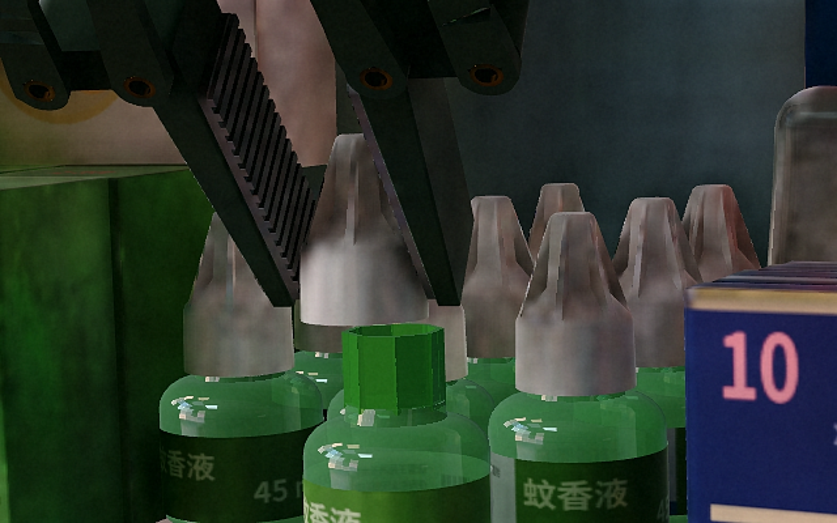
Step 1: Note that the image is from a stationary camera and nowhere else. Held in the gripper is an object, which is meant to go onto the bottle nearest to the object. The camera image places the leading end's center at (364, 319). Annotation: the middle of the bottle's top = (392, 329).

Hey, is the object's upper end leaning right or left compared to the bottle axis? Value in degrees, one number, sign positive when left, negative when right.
0
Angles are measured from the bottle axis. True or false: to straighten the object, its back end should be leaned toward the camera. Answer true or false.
true
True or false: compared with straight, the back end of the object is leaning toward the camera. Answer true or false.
false
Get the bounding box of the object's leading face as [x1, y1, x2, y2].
[301, 312, 428, 327]
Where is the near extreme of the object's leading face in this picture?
(364, 326)
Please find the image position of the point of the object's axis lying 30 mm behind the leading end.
(360, 177)
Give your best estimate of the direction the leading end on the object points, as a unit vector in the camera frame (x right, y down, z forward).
[0.03, 1.00, 0.08]
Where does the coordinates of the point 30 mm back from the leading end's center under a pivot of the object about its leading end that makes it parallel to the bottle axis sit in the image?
(360, 177)
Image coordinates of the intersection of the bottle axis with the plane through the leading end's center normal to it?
(392, 317)
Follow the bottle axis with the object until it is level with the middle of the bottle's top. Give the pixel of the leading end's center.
(365, 332)
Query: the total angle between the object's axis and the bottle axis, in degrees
2 deg
